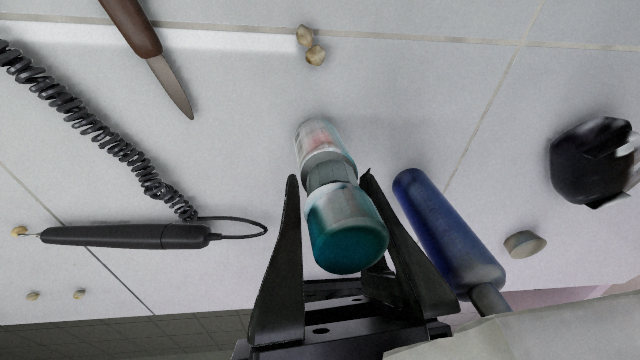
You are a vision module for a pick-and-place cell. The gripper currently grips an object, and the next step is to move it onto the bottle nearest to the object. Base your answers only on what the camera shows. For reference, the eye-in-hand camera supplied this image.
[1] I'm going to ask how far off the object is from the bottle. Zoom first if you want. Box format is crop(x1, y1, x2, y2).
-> crop(280, 130, 420, 270)
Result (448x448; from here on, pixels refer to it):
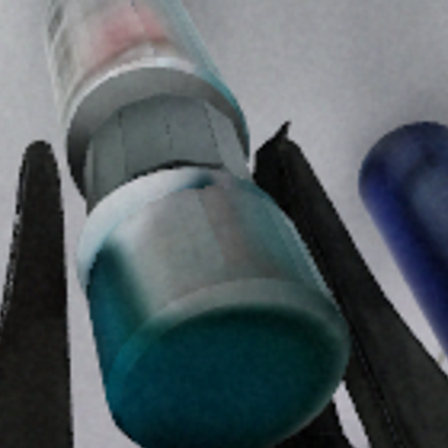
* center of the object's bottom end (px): x=183, y=267
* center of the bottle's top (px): x=177, y=230
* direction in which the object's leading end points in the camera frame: [-0.14, -0.63, 0.77]
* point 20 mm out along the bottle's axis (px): x=196, y=322
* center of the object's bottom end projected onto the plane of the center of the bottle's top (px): x=176, y=234
